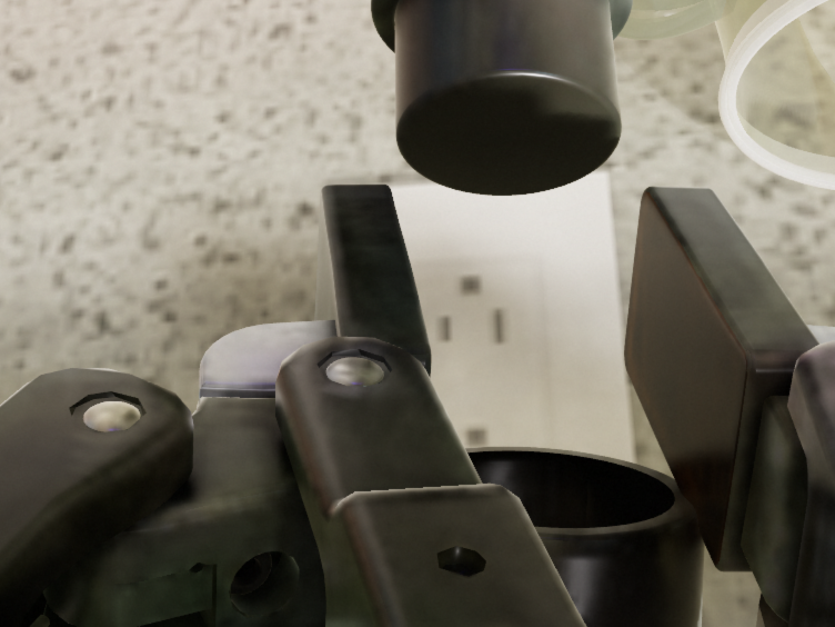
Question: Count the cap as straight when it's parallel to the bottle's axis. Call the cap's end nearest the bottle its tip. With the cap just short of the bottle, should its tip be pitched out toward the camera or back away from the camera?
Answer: Back away from the camera
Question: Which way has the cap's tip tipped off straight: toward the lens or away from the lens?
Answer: Toward the lens, by 38°.
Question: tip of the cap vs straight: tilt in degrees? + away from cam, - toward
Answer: -38°
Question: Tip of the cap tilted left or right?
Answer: Right
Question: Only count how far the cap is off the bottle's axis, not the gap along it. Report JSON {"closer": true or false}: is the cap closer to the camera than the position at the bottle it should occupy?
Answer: {"closer": true}
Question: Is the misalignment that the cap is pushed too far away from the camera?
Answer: No
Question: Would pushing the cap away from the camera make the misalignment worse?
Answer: No
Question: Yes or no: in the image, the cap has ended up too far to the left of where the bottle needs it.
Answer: No
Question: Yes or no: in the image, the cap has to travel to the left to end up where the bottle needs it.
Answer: Yes
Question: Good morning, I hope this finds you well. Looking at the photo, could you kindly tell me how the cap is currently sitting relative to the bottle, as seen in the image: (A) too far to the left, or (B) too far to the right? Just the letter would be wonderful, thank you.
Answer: B
